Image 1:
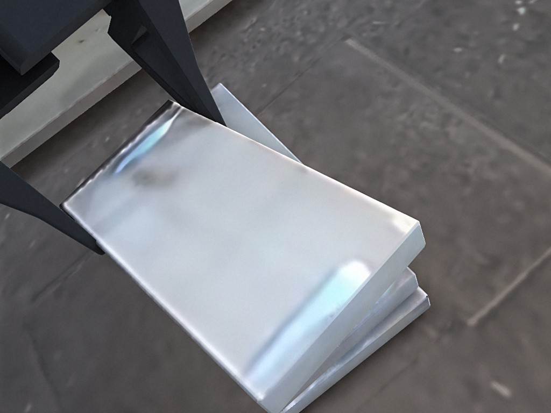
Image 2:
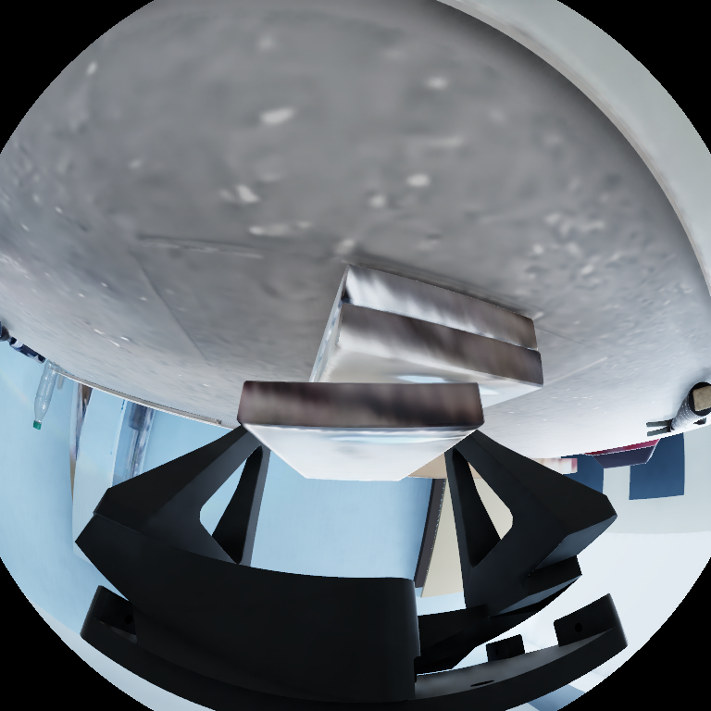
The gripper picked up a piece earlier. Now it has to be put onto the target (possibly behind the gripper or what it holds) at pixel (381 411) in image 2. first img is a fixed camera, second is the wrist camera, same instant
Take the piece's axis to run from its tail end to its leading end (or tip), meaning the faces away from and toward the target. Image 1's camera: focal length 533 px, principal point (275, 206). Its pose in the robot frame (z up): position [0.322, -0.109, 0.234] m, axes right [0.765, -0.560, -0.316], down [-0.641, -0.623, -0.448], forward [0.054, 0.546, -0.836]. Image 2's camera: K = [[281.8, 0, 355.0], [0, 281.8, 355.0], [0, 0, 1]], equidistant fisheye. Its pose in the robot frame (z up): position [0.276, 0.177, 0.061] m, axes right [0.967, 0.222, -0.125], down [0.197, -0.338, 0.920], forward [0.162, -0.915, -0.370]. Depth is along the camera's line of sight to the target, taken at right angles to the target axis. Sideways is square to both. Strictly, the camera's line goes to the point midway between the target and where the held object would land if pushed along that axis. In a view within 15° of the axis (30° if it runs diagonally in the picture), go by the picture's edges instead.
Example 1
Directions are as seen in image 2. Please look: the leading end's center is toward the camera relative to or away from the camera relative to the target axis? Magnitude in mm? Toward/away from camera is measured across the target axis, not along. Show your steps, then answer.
Image 2: leading end at (355, 441), target at (381, 411)
Image 1: leading end at (218, 230), target at (238, 216)
Let g be the gap along the axis, d the offset away from image 2's camera, and s the offset to the right in image 2
s ≈ -12.6 mm
In image 2 it looks 18.4 mm out along the axis: 0.98 g + 0.19 d + 0.01 s = 18.4
In image 1 it looks 1.0 mm out along the axis: 0.57 g - 0.8 d + 0.19 s = 1.0
Solving: g = 17.3 mm, d = 8.1 mm
So: 8.1 mm away

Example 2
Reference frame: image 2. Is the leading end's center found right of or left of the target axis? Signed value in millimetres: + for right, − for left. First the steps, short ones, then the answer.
Leading end at (355, 441), target at (381, 411)
Gap along the axis ≈ 17.2 mm
Pushed straight on, it lands at (358, 411)
Its miss has a component of 22.6 px left
Scale that way ≈ 1.8 px/mm
Offset = 22.6 / 1.8 = 12.6 mm
So: -12.6

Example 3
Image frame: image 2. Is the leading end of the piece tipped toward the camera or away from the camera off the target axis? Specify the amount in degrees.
9 deg away

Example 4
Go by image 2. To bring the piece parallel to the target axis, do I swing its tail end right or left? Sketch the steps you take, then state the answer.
Leading end at (355, 441)
10 mm back along its center line: (354, 458)
If it were straight, that would be at (352, 458)
The difference has a component of 2.0 px right
At about 1.82 px/mm, that's 2.0 / 1.82 = 1.1 mm
Its tail end leans asin(1.1 / 10) = 6° that way, so its leading end points left
So: Left

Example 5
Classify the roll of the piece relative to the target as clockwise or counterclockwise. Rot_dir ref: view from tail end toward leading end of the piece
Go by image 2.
Counterclockwise

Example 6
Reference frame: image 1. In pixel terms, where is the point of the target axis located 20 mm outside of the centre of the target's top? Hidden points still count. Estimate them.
(220, 196)

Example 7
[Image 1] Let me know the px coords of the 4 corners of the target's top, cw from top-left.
(107, 172), (220, 81), (420, 277), (265, 410)

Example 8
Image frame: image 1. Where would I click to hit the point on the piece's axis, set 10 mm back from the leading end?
(207, 216)

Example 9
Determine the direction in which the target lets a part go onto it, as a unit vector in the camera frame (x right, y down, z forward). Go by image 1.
[0.32, 0.45, 0.84]

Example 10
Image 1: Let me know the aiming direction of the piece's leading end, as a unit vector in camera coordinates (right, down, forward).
[0.36, 0.59, 0.72]

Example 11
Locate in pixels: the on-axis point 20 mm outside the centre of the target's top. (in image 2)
(377, 447)

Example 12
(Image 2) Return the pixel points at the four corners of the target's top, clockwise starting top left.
(330, 342), (545, 388), (397, 432), (303, 417)

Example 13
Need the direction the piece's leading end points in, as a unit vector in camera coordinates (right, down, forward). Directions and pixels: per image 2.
[0.02, -0.86, 0.52]

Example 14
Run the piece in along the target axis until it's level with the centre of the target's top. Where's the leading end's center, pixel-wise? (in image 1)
(233, 245)

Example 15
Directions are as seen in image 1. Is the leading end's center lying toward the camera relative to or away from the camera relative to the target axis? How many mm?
10.4 mm toward

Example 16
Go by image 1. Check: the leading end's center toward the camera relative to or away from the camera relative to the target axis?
Toward
